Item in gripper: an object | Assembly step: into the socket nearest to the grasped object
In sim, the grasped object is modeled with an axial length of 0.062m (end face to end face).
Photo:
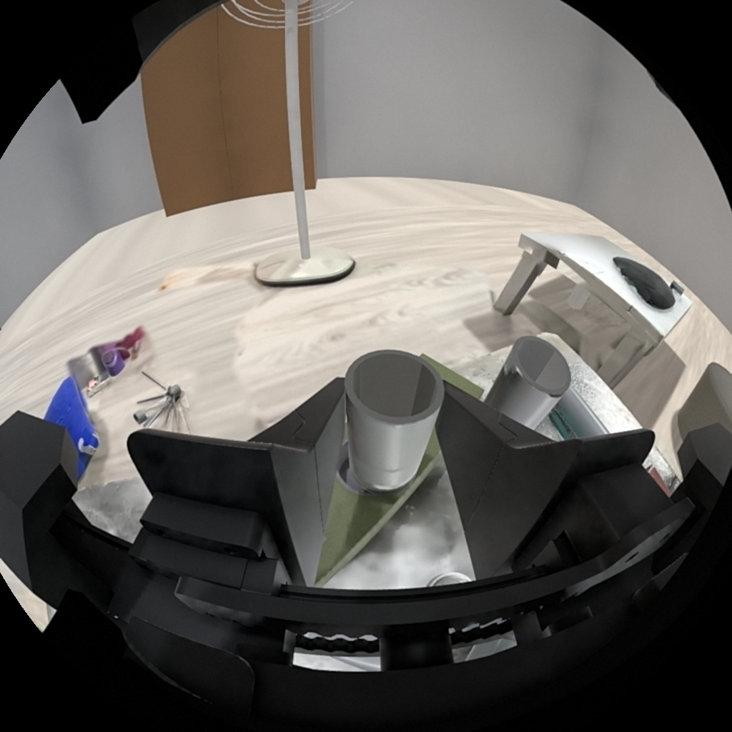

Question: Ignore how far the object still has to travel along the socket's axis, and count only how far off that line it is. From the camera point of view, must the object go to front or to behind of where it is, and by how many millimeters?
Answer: To behind, 5 mm
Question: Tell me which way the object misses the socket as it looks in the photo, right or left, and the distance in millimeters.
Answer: Right, 8 millimeters
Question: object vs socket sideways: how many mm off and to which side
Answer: 8 mm, right
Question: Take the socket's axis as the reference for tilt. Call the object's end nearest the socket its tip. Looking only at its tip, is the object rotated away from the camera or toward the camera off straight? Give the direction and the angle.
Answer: Toward the camera, 2°
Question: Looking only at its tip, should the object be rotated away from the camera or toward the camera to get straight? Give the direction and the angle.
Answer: Away from the camera, 2°
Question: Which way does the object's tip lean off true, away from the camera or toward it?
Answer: Toward
